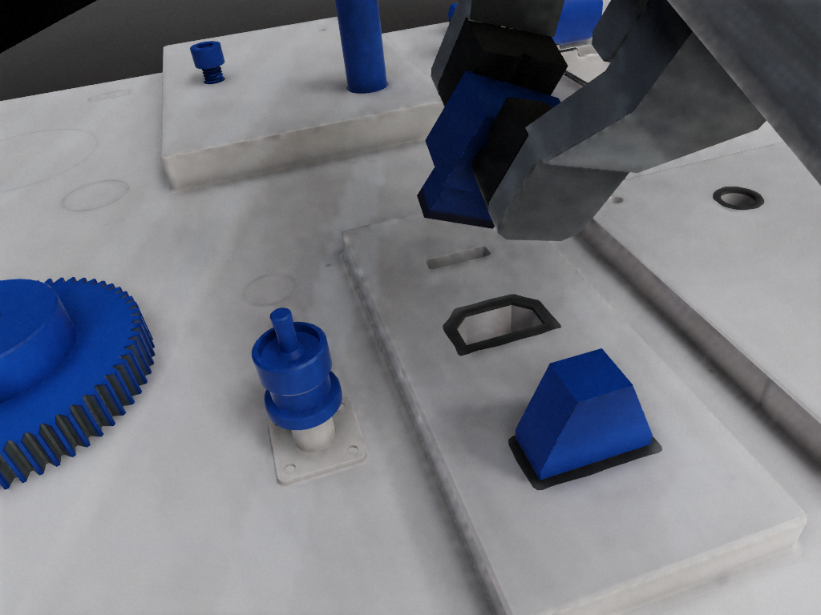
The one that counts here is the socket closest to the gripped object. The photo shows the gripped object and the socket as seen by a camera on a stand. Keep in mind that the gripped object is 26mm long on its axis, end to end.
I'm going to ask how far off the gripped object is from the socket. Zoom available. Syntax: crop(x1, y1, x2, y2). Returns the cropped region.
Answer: crop(290, 160, 570, 440)
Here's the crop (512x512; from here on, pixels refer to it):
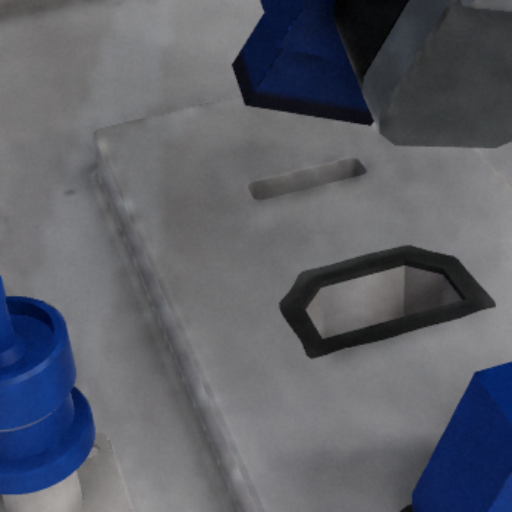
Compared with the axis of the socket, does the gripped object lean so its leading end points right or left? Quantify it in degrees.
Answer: 31° left
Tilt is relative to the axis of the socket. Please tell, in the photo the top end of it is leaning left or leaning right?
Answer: right
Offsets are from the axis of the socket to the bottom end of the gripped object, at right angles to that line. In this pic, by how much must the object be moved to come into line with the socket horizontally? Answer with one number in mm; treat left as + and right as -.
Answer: -8.5 mm
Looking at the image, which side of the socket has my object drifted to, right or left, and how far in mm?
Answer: Left, 8.5 mm
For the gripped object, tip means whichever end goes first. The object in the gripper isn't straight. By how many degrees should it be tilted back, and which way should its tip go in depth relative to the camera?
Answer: 10°, tip toward the camera
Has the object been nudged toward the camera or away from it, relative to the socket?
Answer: Away from it
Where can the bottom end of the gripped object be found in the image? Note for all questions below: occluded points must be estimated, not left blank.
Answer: (300, 88)
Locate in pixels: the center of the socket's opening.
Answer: (379, 293)
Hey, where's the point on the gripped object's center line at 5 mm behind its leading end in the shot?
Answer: (322, 57)
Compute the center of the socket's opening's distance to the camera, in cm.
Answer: 14.1 cm
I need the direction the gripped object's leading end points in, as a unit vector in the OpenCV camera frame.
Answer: [-0.43, 0.58, 0.69]
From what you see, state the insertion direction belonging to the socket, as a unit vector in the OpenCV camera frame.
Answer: [0.09, 0.78, 0.62]
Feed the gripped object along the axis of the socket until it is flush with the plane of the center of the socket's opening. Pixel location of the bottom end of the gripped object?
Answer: (309, 274)
